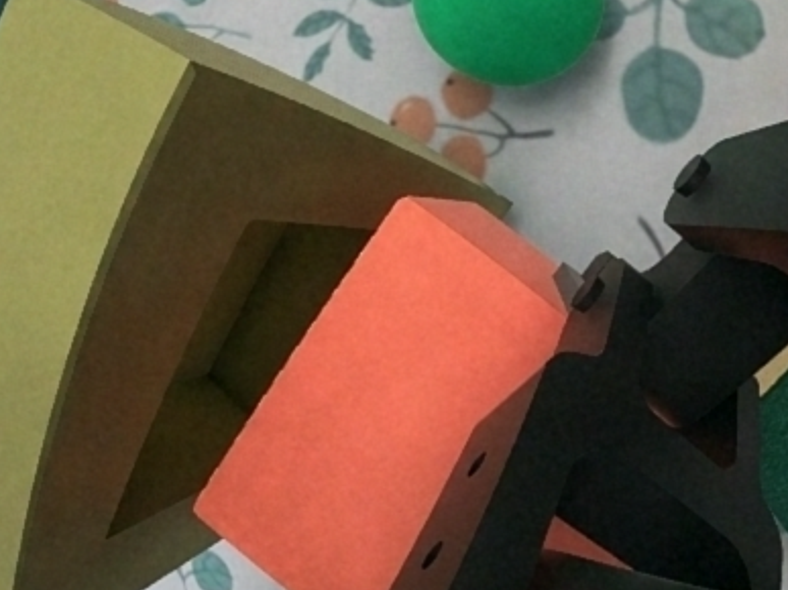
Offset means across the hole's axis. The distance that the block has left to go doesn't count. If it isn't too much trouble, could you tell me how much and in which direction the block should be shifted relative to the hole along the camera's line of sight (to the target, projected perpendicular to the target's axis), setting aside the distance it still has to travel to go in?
1.9 mm toward the camera
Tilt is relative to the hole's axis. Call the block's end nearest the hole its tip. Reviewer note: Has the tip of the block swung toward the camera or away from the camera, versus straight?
The tip has swung 8° toward the camera.
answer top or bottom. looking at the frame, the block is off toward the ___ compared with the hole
top
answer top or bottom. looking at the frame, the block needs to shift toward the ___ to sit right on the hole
bottom
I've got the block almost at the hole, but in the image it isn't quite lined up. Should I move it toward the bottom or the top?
bottom
